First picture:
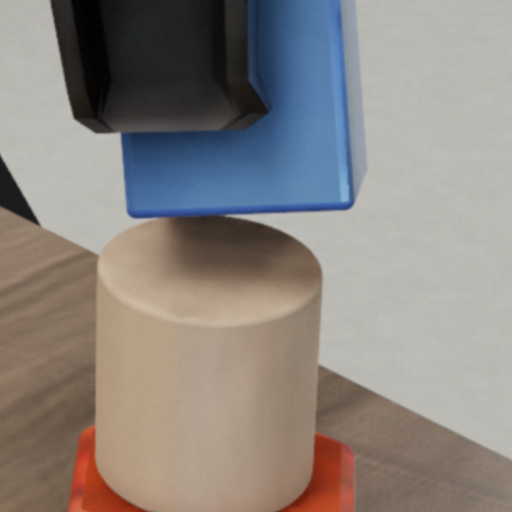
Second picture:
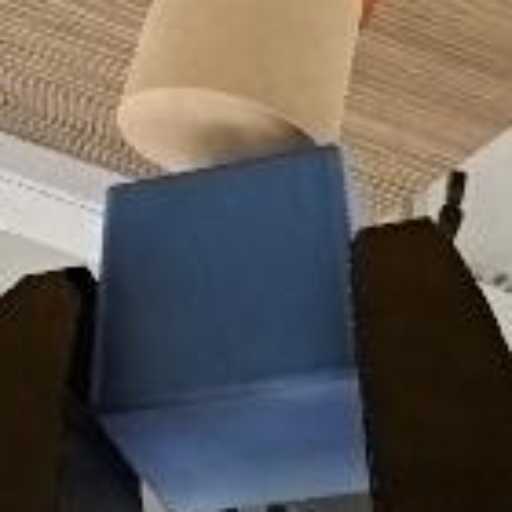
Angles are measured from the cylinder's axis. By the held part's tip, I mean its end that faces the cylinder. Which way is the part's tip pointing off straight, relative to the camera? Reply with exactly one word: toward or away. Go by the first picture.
toward

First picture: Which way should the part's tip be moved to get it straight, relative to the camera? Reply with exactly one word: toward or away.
away

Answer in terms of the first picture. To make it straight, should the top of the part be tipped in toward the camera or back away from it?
It should be tipped 18 degrees in toward the camera.

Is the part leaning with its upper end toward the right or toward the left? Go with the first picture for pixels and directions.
Its upper end is leaning toward the left.

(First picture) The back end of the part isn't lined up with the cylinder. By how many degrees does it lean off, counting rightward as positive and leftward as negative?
-7°

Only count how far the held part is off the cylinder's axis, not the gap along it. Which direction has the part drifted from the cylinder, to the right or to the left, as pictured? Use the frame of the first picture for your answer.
It has drifted to the right.

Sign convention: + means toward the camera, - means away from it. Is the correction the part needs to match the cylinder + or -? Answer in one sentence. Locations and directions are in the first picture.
The correction is +.

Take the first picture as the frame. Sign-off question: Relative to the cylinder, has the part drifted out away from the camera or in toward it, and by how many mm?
Out away from the camera, 4 mm
